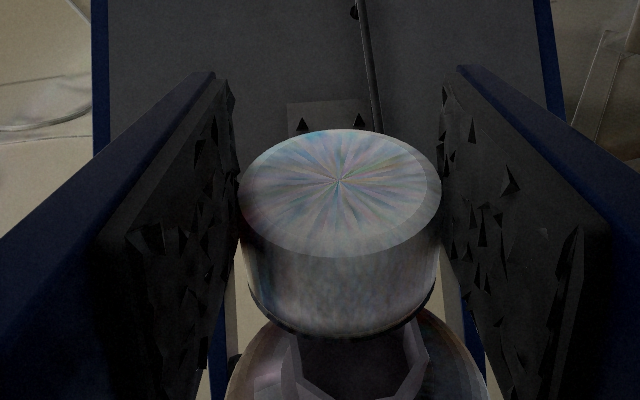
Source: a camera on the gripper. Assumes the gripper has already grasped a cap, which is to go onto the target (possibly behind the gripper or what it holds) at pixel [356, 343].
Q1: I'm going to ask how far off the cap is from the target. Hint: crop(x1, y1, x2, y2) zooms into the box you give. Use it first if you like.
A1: crop(180, 80, 500, 400)
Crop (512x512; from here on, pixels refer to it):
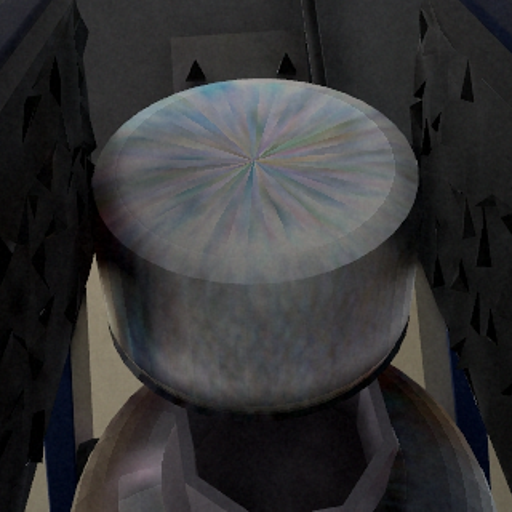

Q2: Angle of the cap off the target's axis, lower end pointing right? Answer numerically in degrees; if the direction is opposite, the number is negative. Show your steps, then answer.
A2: Lower end at (257, 296)
10 mm back along its center line: (254, 227)
If it were straight, that would be at (255, 242)
The difference has a component of 1.5 px left
At about 10.14 px/mm, that's 1.5 / 10.14 = 0.1 mm
Its top leans asin(0.1 / 10) = 1° that way, so its lower end points right
=> 1

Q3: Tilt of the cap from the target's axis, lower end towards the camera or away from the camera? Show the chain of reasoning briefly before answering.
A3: Lower end at (257, 296)
10 mm back along its center line: (254, 227)
If it were straight, that would be at (255, 242)
The difference has a component of 16.4 px away from the camera
At about 8.24 px/mm, that's 16.4 / 8.24 = 2.0 mm
Its top leans asin(2.0 / 10) = 12° that way, so its lower end points towards the camera
=> Towards

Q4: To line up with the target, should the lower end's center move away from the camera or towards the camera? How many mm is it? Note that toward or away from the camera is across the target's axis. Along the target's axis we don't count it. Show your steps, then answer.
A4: Lower end at (257, 296), target at (281, 420)
Gap along the axis ≈ 18.1 mm
Pushed straight on, it lands at (259, 375)
Its miss has a component of 45.3 px away from the camera
Scale that way ≈ 7.7 px/mm
Offset = 45.3 / 7.7 = 5.9 mm
=> Towards, 5.9 mm

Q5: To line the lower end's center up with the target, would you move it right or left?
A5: Right

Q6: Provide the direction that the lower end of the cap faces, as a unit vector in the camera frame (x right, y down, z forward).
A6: [0.05, 0.76, 0.64]

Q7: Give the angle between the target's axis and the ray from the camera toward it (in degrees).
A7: 24°

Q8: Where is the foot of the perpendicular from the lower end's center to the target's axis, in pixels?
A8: (283, 345)
